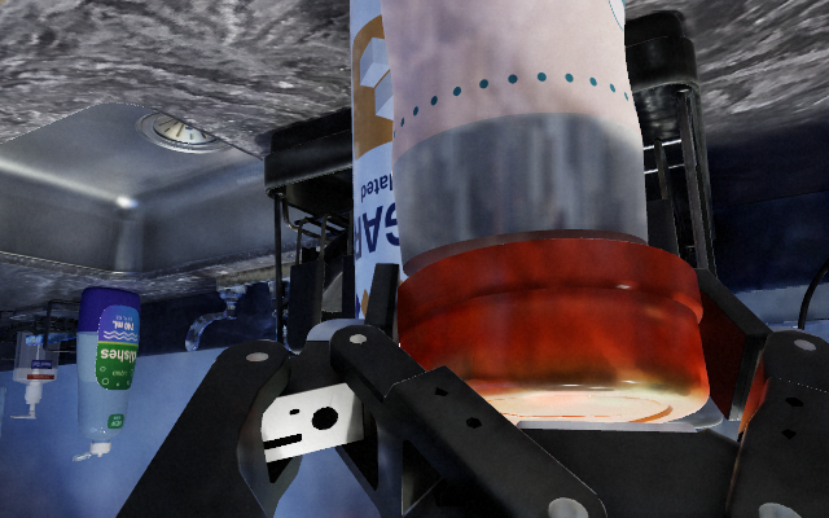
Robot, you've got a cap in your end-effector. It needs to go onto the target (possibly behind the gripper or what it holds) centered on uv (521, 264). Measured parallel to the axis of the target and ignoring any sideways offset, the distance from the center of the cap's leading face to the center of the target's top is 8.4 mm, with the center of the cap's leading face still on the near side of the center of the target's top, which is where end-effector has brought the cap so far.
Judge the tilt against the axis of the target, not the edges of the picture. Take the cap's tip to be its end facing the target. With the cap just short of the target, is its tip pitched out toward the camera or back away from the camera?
Back away from the camera

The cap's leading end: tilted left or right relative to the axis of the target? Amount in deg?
0 degrees

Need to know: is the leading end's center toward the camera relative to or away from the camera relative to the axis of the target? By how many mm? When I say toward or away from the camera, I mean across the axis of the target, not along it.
Away, 4.4 mm

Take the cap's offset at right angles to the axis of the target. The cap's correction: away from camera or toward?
Toward the camera.

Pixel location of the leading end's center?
(539, 298)

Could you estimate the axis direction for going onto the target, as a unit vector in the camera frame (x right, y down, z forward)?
[-0.04, -0.97, 0.23]

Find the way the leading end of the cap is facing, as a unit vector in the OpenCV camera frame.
[0.00, -0.91, 0.41]

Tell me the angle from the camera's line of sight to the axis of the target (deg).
78 degrees

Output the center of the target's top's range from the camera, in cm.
15.6 cm

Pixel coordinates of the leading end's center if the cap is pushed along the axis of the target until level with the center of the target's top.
(536, 267)

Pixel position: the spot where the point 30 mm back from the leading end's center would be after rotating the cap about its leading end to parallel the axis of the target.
(550, 415)

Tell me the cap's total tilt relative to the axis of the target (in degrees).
11 degrees
